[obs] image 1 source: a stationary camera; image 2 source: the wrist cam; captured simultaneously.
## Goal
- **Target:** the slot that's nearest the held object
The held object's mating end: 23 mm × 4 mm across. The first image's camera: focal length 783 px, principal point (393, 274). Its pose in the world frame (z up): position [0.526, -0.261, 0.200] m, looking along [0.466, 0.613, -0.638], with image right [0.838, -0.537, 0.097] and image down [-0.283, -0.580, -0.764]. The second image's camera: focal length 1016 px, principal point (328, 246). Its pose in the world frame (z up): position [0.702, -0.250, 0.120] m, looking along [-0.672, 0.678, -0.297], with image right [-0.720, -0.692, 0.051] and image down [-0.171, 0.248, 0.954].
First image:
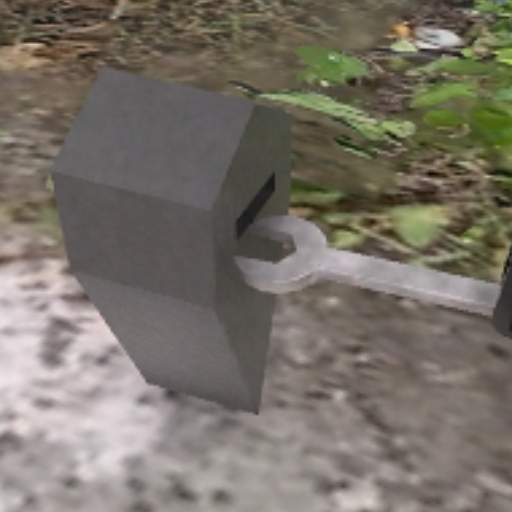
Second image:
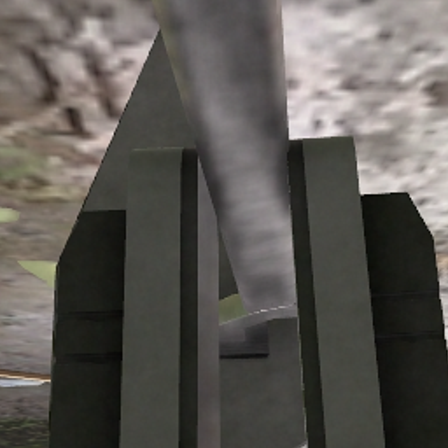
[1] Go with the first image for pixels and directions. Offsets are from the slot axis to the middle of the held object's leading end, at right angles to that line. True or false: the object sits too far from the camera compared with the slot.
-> False
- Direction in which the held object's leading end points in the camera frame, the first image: [-0.97, -0.21, 0.15]
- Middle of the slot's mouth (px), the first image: (256, 205)
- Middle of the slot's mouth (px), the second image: (196, 342)
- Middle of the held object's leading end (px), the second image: (274, 324)

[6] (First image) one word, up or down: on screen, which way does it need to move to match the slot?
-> up

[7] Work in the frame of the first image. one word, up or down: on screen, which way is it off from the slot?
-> down
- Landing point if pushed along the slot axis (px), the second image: (275, 327)

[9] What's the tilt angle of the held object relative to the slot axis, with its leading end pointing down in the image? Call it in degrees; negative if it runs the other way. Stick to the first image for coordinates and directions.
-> +2
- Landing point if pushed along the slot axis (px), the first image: (234, 242)
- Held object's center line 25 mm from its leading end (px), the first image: (339, 265)

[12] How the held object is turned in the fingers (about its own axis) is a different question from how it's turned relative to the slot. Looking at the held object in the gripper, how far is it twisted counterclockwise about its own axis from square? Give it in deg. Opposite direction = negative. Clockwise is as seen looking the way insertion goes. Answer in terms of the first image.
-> +8
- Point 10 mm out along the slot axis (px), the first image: (292, 214)
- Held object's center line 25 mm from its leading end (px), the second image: (269, 292)
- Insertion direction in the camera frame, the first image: [-0.96, -0.24, 0.14]
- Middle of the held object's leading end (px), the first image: (241, 244)

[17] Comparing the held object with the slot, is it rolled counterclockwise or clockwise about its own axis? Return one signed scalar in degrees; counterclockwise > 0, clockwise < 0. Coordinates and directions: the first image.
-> +9

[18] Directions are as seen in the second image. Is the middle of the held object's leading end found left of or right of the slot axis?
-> Right

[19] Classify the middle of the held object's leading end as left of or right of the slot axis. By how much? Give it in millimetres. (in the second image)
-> 14 mm right
